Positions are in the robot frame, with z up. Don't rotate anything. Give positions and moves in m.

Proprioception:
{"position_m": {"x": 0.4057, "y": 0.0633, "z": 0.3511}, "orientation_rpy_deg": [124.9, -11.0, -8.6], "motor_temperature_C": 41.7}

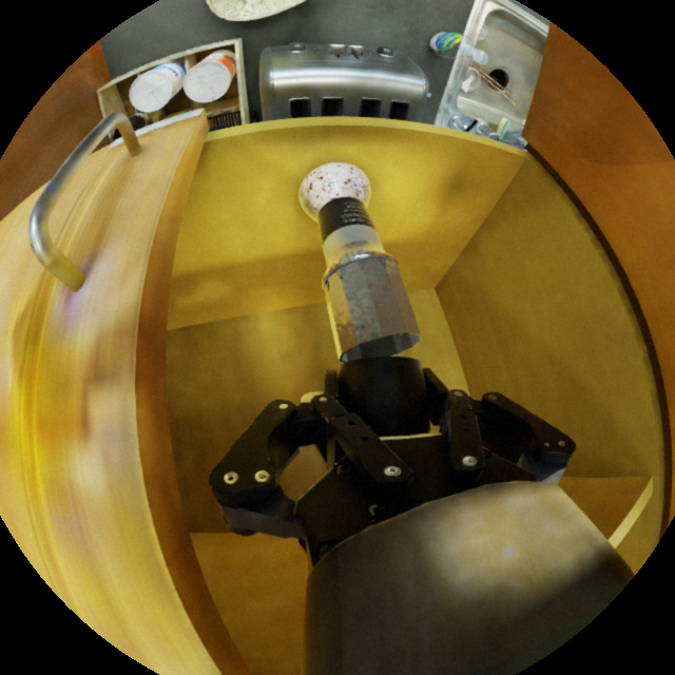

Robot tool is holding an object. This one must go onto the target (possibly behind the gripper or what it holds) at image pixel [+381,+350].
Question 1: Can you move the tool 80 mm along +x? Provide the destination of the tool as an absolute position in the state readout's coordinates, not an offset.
{"x": 0.4857, "y": 0.0633, "z": 0.3511}
